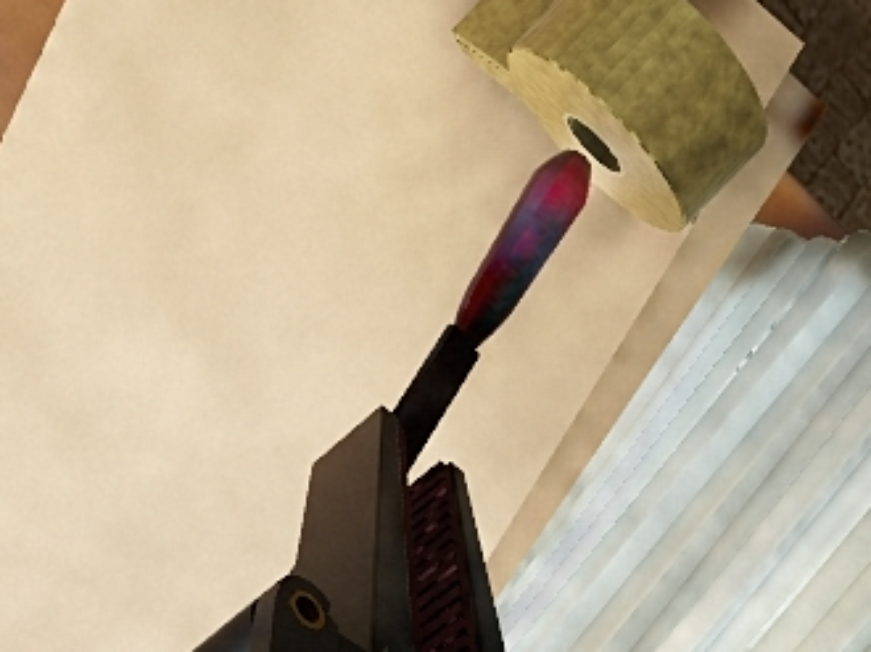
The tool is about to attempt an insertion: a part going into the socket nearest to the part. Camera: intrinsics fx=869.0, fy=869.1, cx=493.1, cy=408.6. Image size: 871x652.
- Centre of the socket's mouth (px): (593, 145)
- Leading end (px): (575, 162)
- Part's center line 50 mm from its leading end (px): (486, 305)
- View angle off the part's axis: 54°
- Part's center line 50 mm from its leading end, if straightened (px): (446, 296)
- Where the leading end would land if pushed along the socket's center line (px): (592, 144)
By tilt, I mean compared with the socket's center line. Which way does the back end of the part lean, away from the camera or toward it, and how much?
Toward the camera, 24 degrees.
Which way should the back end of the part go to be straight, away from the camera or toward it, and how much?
Away from the camera, 24 degrees.
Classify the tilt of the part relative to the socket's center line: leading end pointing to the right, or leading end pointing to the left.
Left
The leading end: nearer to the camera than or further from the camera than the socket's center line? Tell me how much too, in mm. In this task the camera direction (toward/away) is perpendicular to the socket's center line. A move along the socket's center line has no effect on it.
Hard to tell from this view: somewhere between 3.0 mm nearer and 10.0 mm further. A closer look or another angle would help.
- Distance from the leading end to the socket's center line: 0.3 mm
